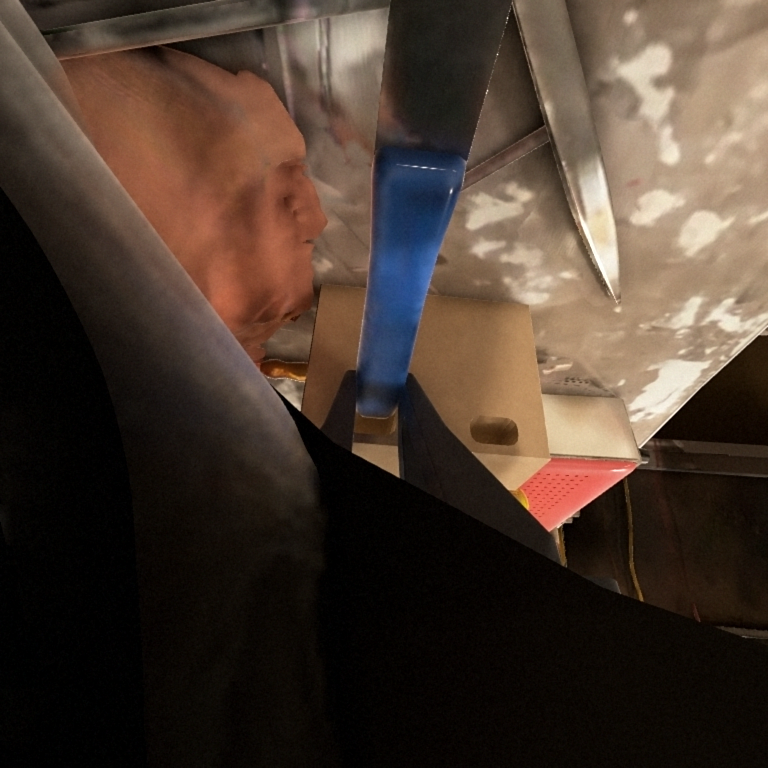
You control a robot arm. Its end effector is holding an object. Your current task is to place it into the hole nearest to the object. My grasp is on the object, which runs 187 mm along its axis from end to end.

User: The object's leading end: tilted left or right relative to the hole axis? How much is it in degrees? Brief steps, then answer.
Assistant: Leading end at (374, 412)
50 mm back along its center line: (389, 330)
If it were straight, that would be at (387, 330)
The difference has a component of 2.0 px right
At about 3.71 px/mm, that's 2.0 / 3.71 = 0.5 mm
Its rear end leans asin(0.5 / 50) = 1° that way, so its leading end points left
So: left, 1°
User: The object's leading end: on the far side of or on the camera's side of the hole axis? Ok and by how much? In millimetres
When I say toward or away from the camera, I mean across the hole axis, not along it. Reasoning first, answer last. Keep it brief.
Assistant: Leading end at (374, 412), hole at (371, 419)
Gap along the axis ≈ 2.8 mm
Pushed straight in, it lands at (373, 415)
Its miss has a component of 4.5 px away from the camera
Scale that way ≈ 2.45 px/mm
Offset = 4.5 / 2.45 = 1.8 mm
So: far side, 1.8 mm
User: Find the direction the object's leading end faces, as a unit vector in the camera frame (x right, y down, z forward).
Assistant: [-0.10, 0.49, 0.86]
